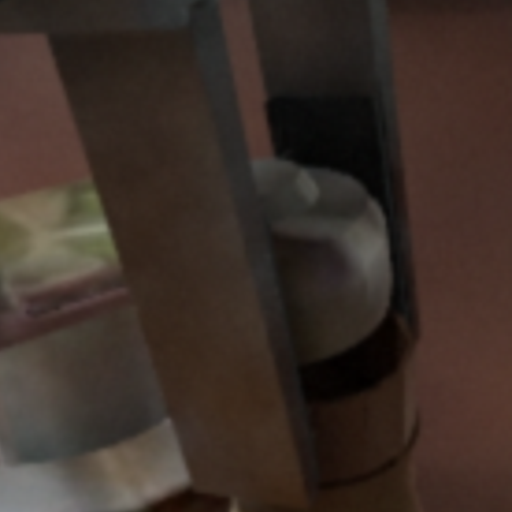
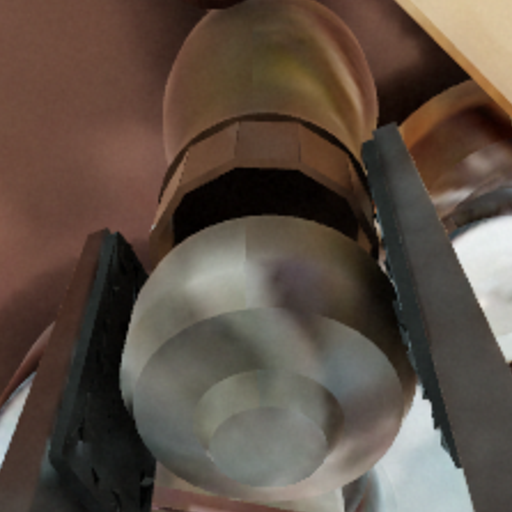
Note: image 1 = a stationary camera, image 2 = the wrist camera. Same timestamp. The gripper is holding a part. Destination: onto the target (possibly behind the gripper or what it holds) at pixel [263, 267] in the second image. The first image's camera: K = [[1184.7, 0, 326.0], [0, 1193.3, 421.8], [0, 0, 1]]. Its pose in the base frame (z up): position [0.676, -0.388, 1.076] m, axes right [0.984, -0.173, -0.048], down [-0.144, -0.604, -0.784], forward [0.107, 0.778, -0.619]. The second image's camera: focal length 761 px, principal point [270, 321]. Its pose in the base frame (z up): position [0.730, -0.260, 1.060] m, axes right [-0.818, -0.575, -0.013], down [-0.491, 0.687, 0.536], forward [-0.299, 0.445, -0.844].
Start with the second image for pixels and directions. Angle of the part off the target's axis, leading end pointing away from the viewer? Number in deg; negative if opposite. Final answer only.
-6
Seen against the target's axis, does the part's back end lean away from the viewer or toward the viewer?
Away
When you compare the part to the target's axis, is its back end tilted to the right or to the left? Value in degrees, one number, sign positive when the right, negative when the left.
1
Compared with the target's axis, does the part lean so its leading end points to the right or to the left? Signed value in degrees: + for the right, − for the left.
-1
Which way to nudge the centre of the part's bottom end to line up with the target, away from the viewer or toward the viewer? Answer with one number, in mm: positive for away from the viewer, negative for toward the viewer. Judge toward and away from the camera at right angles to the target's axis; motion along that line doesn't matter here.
-8.2
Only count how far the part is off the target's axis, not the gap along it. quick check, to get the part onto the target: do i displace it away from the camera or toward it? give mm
toward the camera, 8.2 mm
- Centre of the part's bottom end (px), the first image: [278, 310]
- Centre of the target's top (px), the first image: [314, 345]
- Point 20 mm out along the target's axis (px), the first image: [308, 248]
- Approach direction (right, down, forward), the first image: [0.05, 0.78, 0.62]
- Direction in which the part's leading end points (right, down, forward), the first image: [0.13, 0.81, 0.57]
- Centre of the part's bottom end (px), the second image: [268, 326]
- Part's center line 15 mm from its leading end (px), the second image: [268, 391]
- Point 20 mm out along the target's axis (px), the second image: [260, 337]
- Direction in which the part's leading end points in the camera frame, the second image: [0.00, -0.62, 0.79]
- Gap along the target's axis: 4.3 mm
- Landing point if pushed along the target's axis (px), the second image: [269, 312]
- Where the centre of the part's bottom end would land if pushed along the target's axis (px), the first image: [280, 330]
